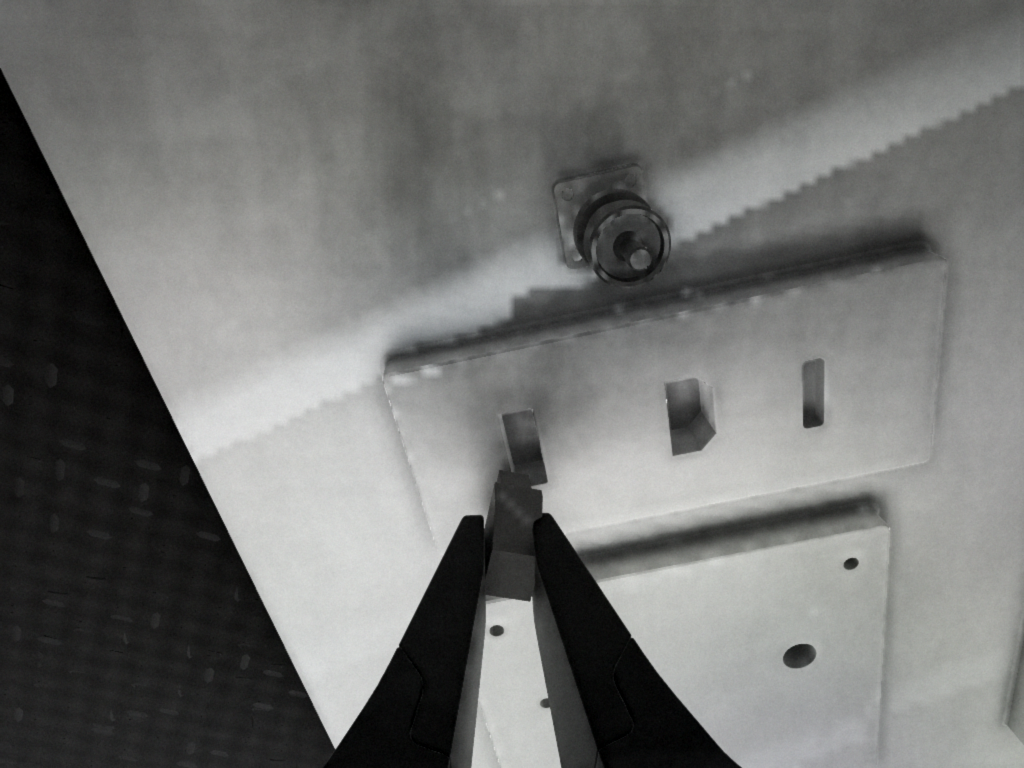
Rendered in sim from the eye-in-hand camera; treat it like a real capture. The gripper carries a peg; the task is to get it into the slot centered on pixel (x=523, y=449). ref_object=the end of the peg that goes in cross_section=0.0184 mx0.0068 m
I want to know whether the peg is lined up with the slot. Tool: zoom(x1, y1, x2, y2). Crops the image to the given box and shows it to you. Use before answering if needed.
zoom(310, 300, 620, 610)
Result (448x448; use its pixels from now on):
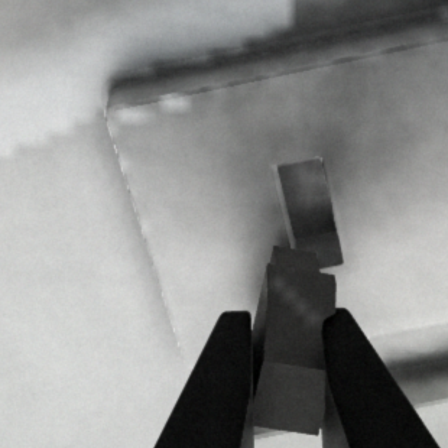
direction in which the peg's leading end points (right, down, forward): [-0.05, -0.30, 0.95]
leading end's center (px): [282, 302]
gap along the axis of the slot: 4 mm
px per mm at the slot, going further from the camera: 5.6
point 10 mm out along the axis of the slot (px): [313, 252]
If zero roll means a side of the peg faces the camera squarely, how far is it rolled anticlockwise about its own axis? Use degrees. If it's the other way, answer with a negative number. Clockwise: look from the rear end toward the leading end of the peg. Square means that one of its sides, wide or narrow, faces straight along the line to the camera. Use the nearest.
-16
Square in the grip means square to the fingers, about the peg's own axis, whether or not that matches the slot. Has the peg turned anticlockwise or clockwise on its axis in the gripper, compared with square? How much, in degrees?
13 degrees clockwise
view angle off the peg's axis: 28 degrees
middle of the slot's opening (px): [308, 216]
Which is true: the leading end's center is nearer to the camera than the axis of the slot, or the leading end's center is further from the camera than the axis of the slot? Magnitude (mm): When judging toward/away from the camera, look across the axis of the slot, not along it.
12 mm further
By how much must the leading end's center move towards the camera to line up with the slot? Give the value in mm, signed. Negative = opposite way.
+12
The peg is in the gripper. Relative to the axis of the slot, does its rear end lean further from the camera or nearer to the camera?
nearer
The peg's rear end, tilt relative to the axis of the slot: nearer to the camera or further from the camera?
nearer
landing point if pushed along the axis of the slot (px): [281, 287]
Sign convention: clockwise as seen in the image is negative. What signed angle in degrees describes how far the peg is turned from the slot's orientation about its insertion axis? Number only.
-24
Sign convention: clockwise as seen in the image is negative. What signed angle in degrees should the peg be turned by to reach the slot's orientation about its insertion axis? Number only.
24
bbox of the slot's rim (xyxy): [271, 156, 344, 273]
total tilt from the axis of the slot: 8 degrees
